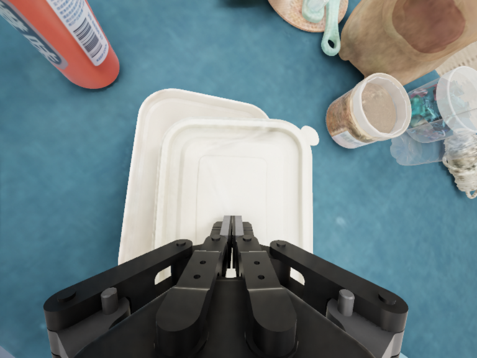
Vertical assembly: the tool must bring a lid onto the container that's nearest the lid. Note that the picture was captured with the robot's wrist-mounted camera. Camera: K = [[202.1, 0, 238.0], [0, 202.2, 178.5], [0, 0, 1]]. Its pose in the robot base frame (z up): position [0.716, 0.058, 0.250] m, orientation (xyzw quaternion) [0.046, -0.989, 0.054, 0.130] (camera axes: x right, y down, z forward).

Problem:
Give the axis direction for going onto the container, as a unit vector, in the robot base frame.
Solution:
[0.00, 0.00, -1.00]
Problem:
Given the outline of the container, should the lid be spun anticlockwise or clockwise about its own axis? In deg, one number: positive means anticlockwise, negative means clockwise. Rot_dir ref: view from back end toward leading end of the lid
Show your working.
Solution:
Across its leading end, its midline runs from (153, 221) to (316, 229)
Matched to the container, that would run from (153, 219) to (316, 232)
So it's rolled about 2° anticlockwise
Answer: -2
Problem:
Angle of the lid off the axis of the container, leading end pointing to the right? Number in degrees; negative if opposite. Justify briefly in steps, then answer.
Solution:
Leading end at (235, 225)
10 mm back along its center line: (235, 227)
If it were straight, that would be at (238, 227)
The difference has a component of 2.9 px to the left
At about 1.22 px/mm, that's 2.9 / 1.22 = 2.4 mm
Its back end leans asin(2.4 / 10) = 14° that way, so its leading end points to the right
Answer: 14
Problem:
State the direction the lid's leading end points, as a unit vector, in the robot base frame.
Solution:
[-0.24, -0.02, -0.97]
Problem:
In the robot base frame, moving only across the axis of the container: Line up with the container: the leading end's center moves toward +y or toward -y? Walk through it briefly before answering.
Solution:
Move to the right ≈ -22.8 mm, along [-1.00, -0.08, 0.00]
Move toward the bottom of the picture ≈ -29.8 mm, along [-0.08, 1.00, 0.00]
y: -22.8 × -0.08 + -29.8 × 1.0 = -28.0 mm
Answer: -y
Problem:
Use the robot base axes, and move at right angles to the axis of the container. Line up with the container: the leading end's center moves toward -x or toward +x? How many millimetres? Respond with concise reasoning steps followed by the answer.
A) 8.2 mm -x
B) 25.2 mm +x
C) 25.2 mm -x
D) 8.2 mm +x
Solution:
Move to the right ≈ -22.8 mm, along [-1.00, -0.08, 0.00]
Move toward the bottom of the picture ≈ -29.8 mm, along [-0.08, 1.00, 0.00]
x: -22.8 × -1.0 + -29.8 × -0.08 = 25.2 mm
Answer: B
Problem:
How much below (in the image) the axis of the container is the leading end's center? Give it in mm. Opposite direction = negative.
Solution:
29.8
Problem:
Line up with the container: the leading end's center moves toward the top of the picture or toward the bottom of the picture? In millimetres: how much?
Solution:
Up, 29.8 mm
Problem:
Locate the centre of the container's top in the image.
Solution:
(206, 191)
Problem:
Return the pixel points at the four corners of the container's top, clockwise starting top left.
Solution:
(142, 81), (276, 109), (266, 294), (111, 301)
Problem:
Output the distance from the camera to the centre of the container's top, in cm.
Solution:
19.2 cm
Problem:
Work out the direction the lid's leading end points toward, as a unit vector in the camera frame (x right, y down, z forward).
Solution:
[-0.02, 0.10, 1.00]
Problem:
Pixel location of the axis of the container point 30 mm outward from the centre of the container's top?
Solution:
(210, 189)
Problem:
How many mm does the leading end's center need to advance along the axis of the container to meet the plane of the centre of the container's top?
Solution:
Hard to tell from nearly end-on: roughly 6 to 26 mm. A look from the side would help.
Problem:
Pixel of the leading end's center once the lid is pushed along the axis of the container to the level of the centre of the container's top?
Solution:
(229, 222)
